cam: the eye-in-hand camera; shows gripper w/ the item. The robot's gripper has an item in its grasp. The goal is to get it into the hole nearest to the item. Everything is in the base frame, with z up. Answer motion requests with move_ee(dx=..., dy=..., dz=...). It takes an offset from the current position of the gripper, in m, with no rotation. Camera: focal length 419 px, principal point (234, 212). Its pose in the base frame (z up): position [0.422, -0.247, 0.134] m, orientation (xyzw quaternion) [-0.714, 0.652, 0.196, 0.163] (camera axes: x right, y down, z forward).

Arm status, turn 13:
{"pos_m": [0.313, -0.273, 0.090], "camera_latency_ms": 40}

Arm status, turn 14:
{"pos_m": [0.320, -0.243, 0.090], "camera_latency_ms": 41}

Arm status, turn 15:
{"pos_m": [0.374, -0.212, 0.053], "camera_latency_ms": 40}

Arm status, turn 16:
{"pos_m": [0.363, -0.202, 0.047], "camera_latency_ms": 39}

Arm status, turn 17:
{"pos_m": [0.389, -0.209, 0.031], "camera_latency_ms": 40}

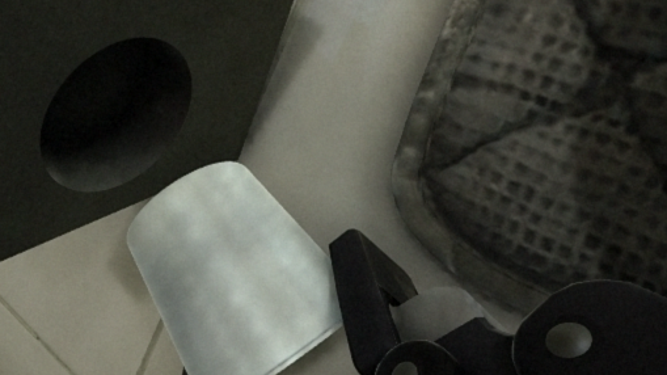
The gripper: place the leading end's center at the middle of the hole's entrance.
move_ee(dx=0.019, dy=0.008, dz=0.016)
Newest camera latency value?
40 ms
